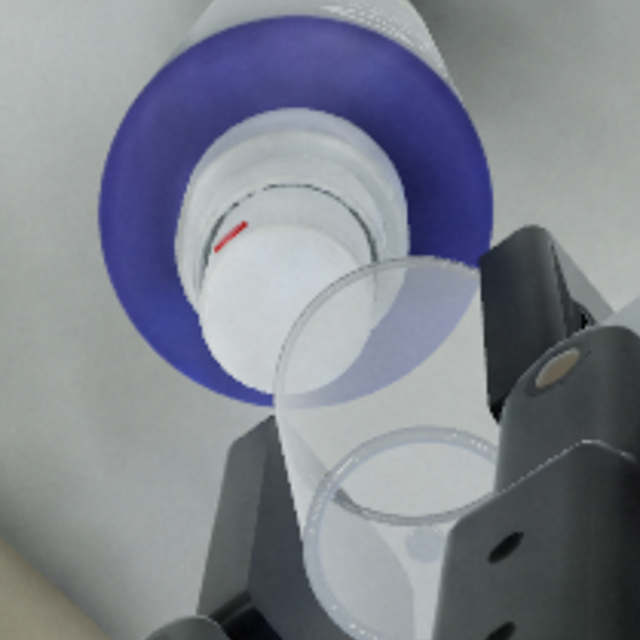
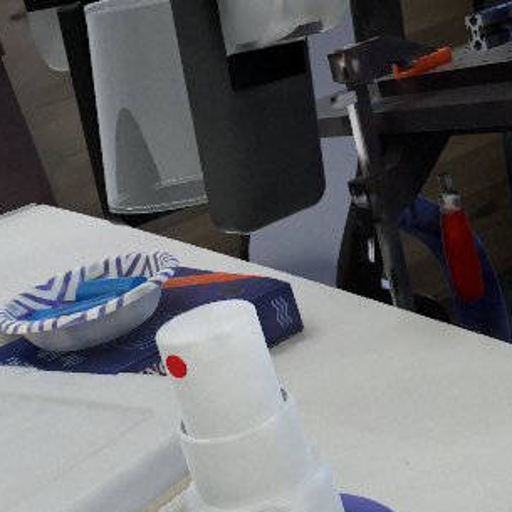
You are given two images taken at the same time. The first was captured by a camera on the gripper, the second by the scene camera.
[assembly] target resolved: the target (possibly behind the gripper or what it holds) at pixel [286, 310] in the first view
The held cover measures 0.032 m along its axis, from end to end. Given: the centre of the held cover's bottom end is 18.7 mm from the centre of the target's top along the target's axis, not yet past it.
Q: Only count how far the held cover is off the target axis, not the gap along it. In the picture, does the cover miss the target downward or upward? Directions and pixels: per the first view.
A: It misses downward in the picture.
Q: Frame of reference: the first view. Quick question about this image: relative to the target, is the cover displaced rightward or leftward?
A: It's displaced rightward.
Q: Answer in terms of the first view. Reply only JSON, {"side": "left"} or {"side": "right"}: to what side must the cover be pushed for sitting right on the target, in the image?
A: {"side": "left"}
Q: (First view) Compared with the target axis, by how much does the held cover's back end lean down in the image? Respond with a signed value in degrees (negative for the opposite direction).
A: 6
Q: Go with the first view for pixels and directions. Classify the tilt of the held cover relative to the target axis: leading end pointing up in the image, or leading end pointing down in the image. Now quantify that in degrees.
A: Up, 6 degrees
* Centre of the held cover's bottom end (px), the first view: (414, 390)
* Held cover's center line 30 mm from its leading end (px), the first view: (425, 537)
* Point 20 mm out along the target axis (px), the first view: (279, 360)
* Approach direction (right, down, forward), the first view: [-0.06, -0.05, 1.00]
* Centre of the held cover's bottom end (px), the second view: (182, 194)
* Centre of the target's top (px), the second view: (203, 318)
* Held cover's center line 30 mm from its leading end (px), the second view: (143, 6)
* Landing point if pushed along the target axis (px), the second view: (215, 294)
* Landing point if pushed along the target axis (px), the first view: (408, 340)
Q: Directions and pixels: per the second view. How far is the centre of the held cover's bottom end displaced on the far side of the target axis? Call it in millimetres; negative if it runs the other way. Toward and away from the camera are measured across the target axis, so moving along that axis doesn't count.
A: 12.3
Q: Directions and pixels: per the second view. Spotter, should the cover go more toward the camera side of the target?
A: Yes
